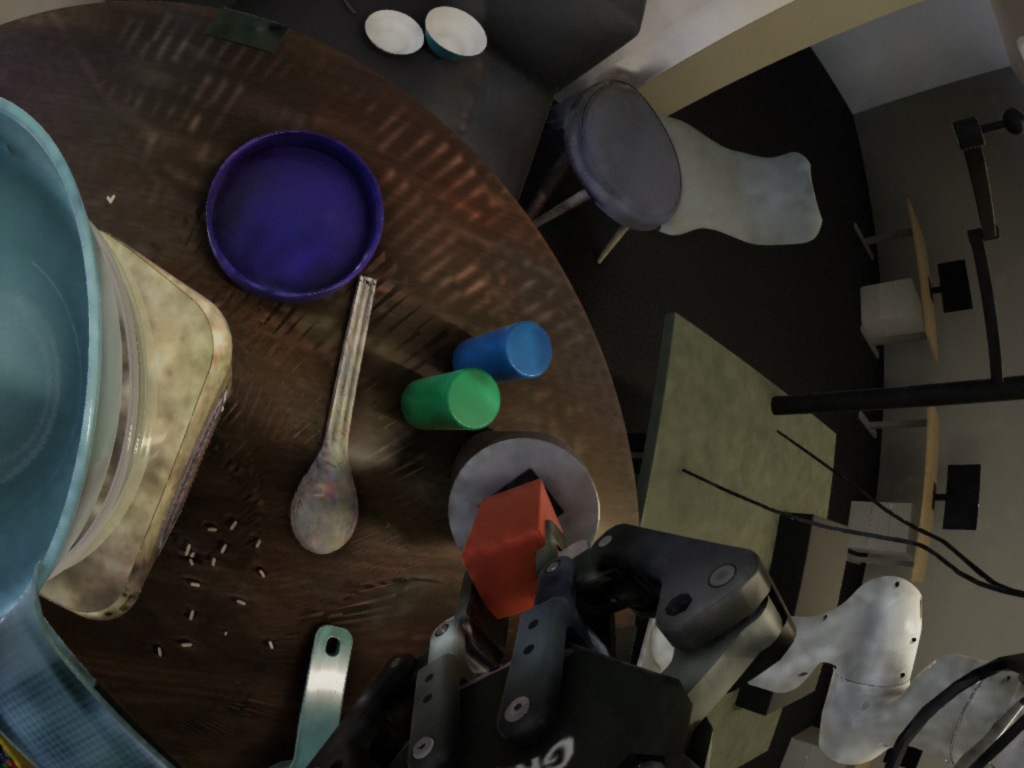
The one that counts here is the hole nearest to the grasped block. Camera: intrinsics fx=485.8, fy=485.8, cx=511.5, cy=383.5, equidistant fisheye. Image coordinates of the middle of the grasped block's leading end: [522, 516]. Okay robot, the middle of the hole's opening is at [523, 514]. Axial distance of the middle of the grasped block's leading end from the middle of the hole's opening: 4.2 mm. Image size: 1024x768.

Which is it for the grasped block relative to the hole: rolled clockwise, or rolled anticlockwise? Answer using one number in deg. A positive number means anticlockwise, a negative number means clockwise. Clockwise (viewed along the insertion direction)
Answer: -15
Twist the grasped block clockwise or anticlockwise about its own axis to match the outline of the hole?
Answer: anticlockwise
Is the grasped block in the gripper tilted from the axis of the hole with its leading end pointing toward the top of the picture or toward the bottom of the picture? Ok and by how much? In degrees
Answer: up, 7°
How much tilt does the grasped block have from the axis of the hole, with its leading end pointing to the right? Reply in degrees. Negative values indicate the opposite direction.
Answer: 0
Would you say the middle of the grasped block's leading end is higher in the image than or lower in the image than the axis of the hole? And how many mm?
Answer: 0 mm
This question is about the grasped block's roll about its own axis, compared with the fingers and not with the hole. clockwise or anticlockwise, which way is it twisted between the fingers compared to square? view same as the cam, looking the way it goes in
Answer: clockwise
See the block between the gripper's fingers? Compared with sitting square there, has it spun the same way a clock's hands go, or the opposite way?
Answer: It has spun the same way as a clock's hands, by 14°.
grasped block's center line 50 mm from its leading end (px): [515, 566]
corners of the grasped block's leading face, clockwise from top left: [481, 498], [540, 477], [563, 532], [505, 552]
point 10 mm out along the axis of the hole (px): [522, 519]
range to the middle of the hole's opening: 23.2 cm
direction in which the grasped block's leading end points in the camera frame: [0.07, -0.11, 0.99]
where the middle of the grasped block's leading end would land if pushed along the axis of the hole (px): [523, 514]
